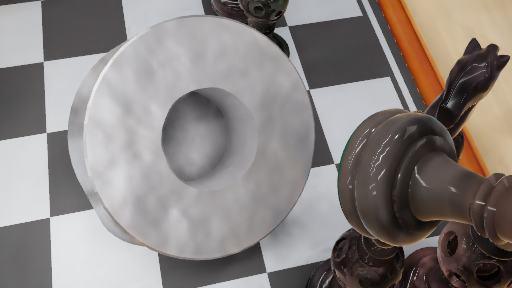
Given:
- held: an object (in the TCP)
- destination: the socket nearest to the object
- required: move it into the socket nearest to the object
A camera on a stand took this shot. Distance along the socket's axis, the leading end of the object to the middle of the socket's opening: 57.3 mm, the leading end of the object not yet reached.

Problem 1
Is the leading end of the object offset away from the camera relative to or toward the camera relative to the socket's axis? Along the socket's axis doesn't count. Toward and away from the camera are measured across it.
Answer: away

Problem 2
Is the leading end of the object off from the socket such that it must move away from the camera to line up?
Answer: no

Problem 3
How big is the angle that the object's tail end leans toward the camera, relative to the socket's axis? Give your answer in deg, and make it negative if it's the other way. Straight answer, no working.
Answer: -9.1

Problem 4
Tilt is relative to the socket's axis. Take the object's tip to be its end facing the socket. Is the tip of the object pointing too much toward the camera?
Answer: Yes

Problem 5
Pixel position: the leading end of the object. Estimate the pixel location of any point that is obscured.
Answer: (383, 172)

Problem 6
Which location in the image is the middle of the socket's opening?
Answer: (211, 138)

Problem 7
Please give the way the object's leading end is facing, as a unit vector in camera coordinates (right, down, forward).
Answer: [-0.55, -0.16, 0.82]

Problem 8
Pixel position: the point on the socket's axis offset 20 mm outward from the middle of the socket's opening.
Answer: (237, 141)

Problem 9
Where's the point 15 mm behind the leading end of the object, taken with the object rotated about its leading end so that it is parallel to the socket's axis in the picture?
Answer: (433, 180)

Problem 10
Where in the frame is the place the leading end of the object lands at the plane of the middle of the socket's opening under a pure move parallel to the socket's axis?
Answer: (266, 154)
